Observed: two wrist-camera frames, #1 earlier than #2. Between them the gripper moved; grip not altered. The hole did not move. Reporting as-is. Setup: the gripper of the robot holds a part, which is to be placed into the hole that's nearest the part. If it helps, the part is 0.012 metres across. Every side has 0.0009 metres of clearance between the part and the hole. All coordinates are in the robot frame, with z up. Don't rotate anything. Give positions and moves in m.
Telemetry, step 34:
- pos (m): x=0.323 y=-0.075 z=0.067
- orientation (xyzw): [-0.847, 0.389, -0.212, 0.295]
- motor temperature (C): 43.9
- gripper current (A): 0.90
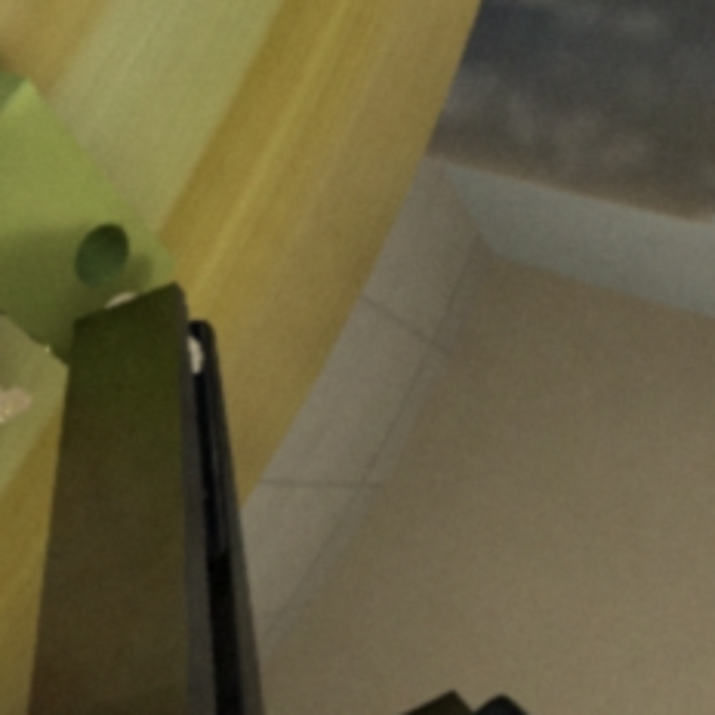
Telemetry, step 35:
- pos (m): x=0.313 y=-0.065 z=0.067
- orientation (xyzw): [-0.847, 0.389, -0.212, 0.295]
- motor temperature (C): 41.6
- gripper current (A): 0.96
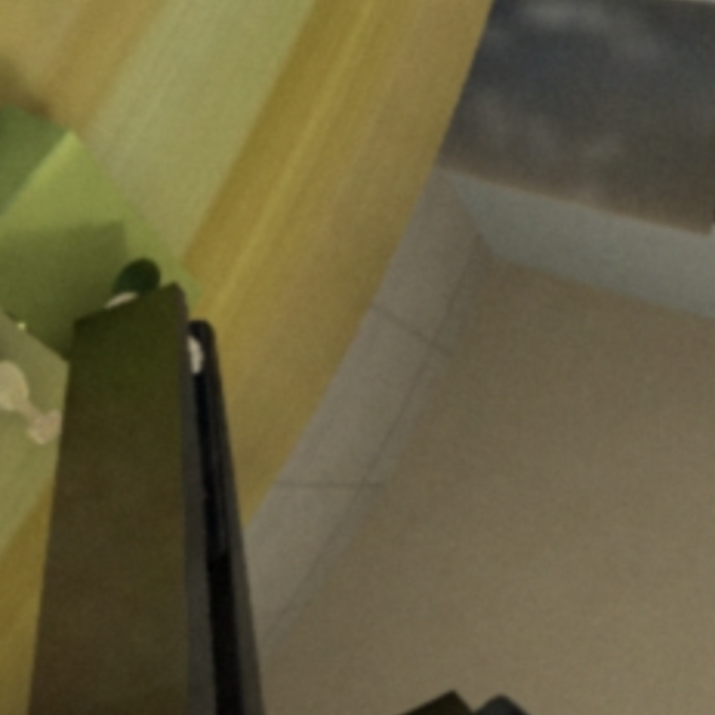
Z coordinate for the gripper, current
0.067
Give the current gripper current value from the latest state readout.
0.96 A
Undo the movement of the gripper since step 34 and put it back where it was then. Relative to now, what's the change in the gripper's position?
x=0.010 y=-0.010 z=0.000
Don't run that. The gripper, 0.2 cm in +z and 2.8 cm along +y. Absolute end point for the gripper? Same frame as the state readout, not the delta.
x=0.313 y=-0.037 z=0.069
